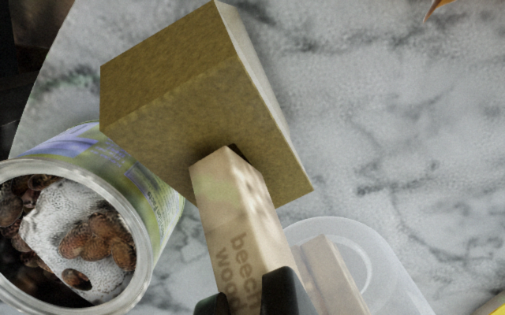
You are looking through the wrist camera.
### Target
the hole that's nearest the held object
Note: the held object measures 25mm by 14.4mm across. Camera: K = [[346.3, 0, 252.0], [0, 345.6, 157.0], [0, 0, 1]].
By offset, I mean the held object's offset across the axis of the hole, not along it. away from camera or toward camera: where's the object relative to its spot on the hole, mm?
toward camera, 7 mm
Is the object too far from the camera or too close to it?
Too close to the camera, by 7 mm.
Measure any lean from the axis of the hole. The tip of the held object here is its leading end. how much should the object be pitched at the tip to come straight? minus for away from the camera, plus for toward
-6°
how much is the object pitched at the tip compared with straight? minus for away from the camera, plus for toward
+6°
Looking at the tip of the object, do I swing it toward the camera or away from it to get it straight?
Away
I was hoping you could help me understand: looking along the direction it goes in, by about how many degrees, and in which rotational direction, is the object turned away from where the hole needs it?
7° counterclockwise
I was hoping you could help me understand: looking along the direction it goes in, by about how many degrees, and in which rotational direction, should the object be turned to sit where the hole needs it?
7° clockwise
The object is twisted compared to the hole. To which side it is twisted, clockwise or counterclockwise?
Counterclockwise
